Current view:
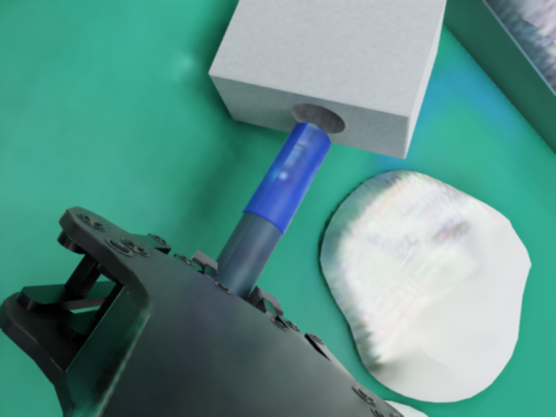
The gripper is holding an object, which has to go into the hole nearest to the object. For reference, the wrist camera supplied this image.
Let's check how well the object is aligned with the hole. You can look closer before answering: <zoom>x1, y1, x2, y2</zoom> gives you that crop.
<zoom>170, 80, 380, 290</zoom>
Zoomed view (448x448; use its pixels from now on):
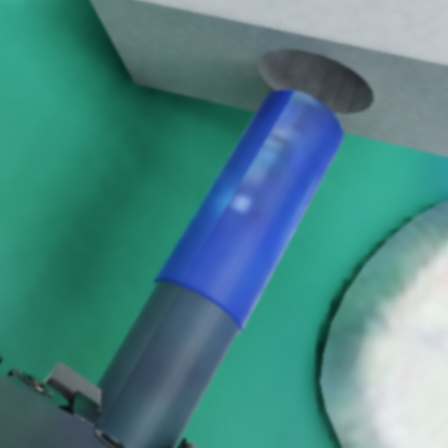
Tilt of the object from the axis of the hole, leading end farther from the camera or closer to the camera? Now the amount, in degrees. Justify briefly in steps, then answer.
If it were straight, the object would be seen about 66° from end-on
It's seen about 62° from end-on
Its rear end leans 66 - 62 = 4° closer to the camera, so its leading end points farther from the camera
Answer: Farther, 4°
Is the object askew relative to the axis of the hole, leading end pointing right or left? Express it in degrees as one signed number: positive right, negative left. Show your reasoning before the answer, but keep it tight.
Leading end at (306, 114)
50 mm back along its center line: (175, 345)
If it were straight, that would be at (216, 368)
The difference has a component of 46.3 px left
At about 5.86 px/mm, that's 46.3 / 5.86 = 7.9 mm
Its rear end leans asin(7.9 / 50) = 9° that way, so its leading end points right
Answer: 9
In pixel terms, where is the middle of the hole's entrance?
(315, 82)
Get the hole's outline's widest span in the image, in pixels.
122 px
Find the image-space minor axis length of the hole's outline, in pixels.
53 px
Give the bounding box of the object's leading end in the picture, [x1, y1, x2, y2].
[266, 84, 346, 142]
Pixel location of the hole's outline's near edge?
(324, 56)
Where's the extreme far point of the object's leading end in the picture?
(299, 133)
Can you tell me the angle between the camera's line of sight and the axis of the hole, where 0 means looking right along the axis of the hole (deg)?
65°
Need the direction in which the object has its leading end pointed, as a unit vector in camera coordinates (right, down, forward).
[0.47, -0.83, 0.32]
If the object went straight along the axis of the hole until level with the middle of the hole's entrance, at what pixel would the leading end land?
(317, 83)
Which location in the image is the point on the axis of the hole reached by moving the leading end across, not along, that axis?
(304, 113)
